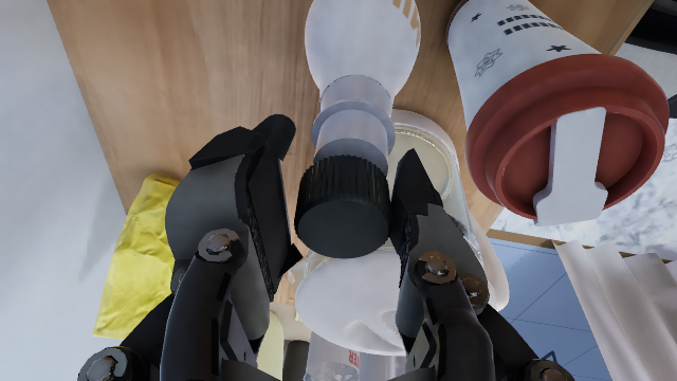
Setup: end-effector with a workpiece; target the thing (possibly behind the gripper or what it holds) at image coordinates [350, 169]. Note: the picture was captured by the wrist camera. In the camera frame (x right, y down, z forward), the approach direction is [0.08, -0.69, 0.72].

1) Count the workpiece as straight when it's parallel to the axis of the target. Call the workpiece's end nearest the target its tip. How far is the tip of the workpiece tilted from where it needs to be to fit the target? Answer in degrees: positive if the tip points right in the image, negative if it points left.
-3.2°
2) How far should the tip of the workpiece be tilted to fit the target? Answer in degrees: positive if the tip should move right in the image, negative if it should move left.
+3.2°
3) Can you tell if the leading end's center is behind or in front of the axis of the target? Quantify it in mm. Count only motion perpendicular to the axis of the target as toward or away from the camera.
behind, 7.2 mm
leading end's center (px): (343, 189)
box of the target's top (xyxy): [312, 138, 387, 196]
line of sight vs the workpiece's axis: 43.6 degrees
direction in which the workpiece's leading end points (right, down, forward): [0.03, -0.69, 0.72]
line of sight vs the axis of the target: 40.0 degrees
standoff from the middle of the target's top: 2.8 mm
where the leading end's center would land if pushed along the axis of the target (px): (344, 184)
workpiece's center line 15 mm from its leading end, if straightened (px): (340, 221)
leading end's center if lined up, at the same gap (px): (349, 174)
